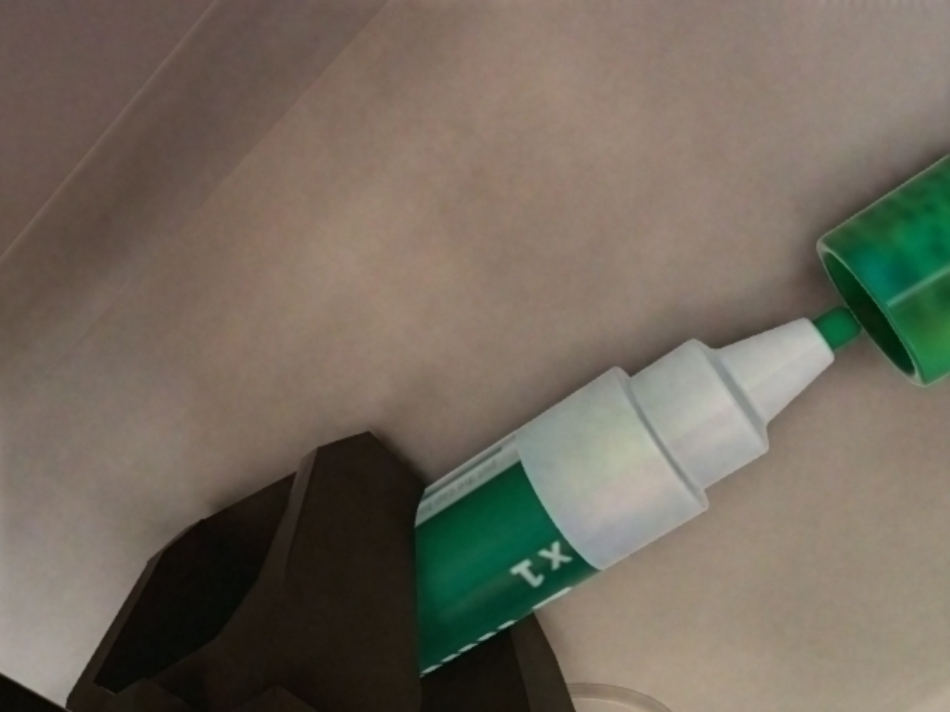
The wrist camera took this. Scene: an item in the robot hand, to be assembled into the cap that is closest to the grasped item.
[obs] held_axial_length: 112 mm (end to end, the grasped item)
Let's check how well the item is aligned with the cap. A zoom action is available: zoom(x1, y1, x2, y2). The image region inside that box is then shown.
zoom(470, 100, 950, 580)
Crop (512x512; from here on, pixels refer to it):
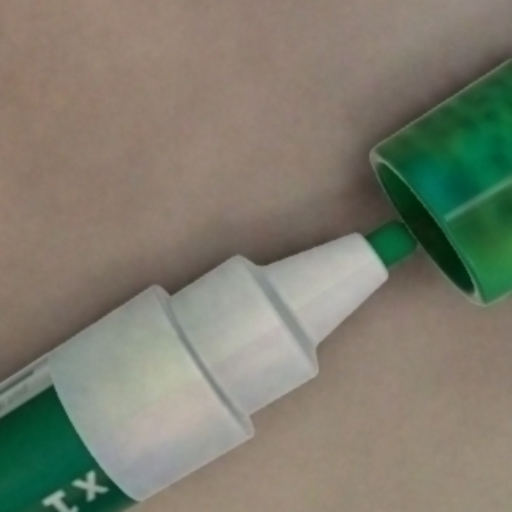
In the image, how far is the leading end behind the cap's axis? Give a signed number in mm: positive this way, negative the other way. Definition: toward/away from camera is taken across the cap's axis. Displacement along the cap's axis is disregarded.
2
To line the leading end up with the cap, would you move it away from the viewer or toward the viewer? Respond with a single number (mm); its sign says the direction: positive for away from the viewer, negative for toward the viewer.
-2
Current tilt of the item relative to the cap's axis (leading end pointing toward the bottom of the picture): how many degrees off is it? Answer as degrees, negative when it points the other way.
-1
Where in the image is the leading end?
[408, 232]
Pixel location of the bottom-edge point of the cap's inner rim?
[471, 294]
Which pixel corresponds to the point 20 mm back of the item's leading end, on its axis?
[221, 347]
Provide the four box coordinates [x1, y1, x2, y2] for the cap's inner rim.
[376, 163, 472, 294]
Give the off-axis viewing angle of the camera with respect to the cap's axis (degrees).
82
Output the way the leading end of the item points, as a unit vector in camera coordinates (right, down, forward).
[0.80, -0.55, -0.23]
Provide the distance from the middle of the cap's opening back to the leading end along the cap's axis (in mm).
1
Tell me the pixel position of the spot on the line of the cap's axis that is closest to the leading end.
[413, 233]
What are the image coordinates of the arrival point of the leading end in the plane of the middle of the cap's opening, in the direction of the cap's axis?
[417, 226]
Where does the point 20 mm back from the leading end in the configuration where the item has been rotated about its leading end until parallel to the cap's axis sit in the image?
[220, 345]
